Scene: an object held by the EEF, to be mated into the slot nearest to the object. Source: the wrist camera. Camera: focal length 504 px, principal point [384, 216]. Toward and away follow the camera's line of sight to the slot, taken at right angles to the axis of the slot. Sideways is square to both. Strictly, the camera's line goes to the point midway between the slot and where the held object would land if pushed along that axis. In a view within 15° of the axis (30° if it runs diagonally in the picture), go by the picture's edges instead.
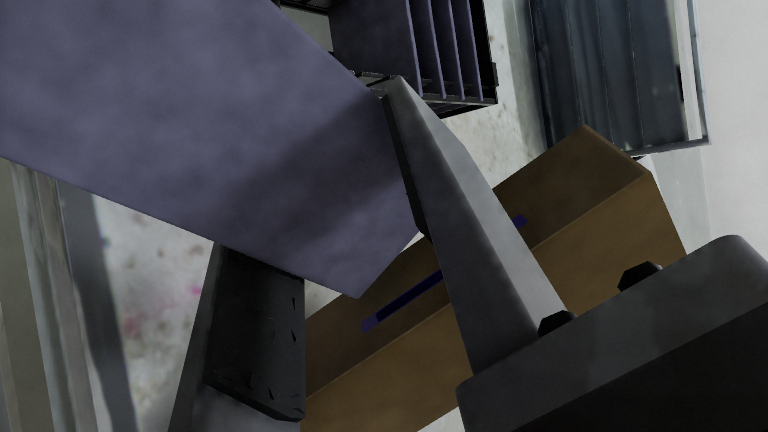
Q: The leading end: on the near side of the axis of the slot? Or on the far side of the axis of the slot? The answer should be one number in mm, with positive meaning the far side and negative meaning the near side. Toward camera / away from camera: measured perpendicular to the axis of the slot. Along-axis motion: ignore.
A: +1
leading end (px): [409, 238]
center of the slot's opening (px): [440, 274]

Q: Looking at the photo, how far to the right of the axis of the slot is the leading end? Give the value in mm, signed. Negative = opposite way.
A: +1

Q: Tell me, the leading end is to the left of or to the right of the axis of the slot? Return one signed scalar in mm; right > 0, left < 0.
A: +1

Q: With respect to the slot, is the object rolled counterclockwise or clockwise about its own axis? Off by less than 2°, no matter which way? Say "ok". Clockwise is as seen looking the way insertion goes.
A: counterclockwise

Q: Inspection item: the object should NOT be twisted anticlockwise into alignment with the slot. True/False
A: True
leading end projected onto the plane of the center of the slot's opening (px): [440, 272]
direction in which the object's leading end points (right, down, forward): [0.60, 0.38, 0.71]
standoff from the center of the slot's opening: 17 mm

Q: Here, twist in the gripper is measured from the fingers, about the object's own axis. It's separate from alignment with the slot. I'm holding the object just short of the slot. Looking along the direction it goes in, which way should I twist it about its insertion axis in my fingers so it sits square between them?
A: Clockwise

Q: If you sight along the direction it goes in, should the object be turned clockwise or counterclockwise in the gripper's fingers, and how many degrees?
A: Clockwise, 15 degrees
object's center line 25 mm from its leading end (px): [353, 203]

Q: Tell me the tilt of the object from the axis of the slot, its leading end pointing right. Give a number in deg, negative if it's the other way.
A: +11

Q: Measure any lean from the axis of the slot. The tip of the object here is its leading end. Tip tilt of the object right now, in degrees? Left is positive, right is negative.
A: -11°

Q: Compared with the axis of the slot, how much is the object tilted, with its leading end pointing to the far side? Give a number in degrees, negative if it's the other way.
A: +14

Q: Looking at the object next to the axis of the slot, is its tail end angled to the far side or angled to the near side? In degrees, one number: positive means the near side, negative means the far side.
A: +14
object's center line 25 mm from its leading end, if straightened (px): [356, 180]
